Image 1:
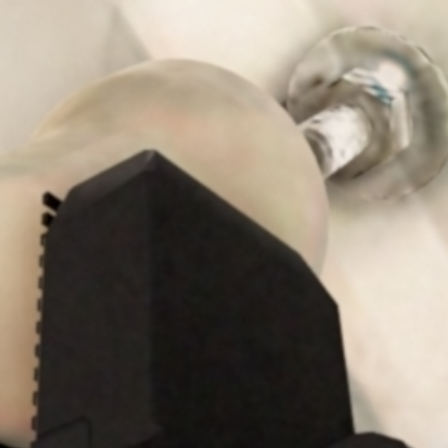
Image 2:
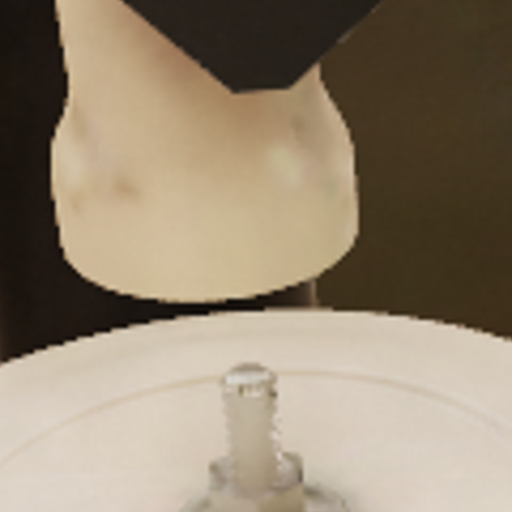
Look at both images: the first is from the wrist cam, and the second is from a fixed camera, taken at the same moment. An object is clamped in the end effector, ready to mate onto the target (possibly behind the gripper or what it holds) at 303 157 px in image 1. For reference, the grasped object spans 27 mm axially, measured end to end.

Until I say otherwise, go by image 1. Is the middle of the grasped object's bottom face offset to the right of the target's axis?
no
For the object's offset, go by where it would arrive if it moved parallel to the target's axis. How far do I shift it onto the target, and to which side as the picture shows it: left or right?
3 mm to the right
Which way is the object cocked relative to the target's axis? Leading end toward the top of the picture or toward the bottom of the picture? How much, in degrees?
1° down
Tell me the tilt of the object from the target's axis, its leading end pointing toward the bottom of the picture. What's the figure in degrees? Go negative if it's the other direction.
1
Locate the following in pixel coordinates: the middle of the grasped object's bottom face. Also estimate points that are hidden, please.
(192, 203)
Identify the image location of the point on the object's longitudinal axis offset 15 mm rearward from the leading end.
(96, 259)
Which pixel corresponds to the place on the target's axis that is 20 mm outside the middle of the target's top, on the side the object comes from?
(198, 227)
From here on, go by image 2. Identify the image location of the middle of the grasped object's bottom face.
(213, 237)
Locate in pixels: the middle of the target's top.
(248, 373)
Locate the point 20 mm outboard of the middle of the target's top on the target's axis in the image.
(228, 153)
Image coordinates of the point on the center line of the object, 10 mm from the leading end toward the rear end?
(200, 117)
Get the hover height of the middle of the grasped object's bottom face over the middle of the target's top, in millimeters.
14
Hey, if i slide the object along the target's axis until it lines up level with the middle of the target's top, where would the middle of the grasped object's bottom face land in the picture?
(228, 392)
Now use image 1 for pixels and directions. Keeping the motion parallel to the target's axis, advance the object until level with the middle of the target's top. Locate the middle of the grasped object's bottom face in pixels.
(266, 156)
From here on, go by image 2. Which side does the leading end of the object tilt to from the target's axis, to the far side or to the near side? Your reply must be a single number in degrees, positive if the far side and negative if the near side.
-1
